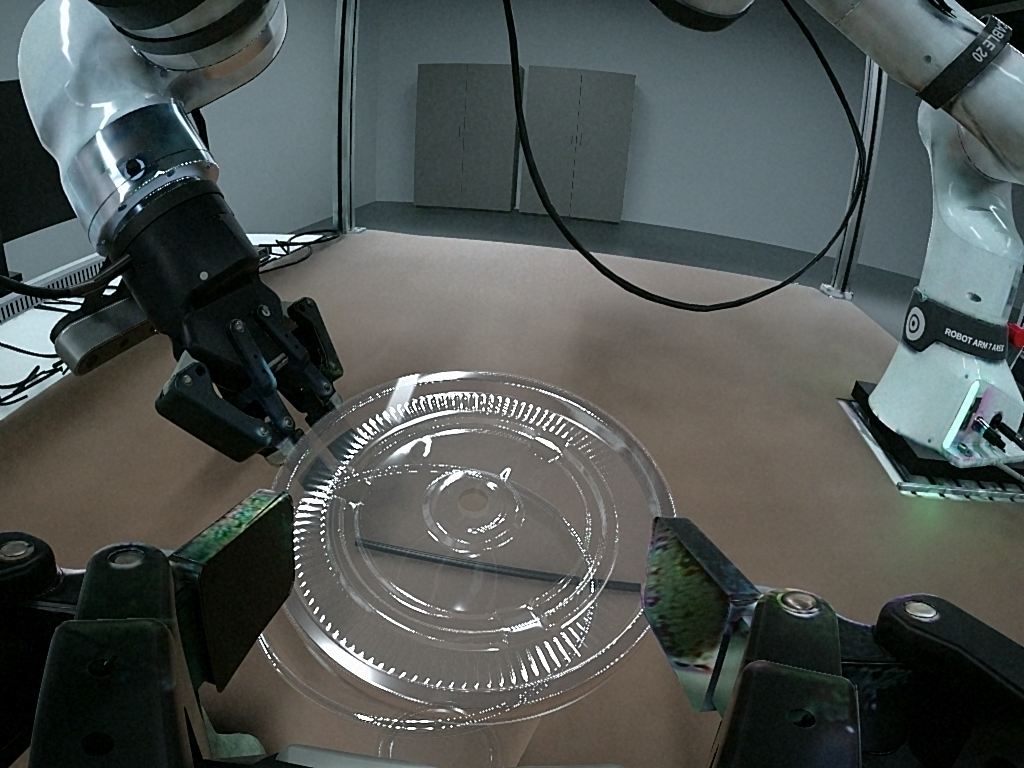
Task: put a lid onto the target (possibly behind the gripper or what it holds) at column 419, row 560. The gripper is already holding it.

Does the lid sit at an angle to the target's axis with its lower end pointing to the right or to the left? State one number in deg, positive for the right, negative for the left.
0

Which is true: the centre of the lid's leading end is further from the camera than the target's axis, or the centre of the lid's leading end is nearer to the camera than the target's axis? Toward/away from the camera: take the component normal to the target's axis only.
Nearer

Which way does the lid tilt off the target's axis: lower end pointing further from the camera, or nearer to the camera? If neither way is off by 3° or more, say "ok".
Further

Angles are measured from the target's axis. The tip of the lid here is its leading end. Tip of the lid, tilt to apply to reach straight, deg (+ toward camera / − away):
12°

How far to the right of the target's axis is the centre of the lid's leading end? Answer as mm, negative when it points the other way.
14.0

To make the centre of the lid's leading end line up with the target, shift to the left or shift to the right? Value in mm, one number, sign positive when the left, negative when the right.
14.0
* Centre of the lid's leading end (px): (472, 527)
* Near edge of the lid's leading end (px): (487, 725)
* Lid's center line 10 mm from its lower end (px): (473, 503)
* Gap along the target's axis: 15.0 mm
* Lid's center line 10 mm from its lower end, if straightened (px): (473, 497)
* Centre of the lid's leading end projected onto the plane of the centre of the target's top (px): (471, 567)
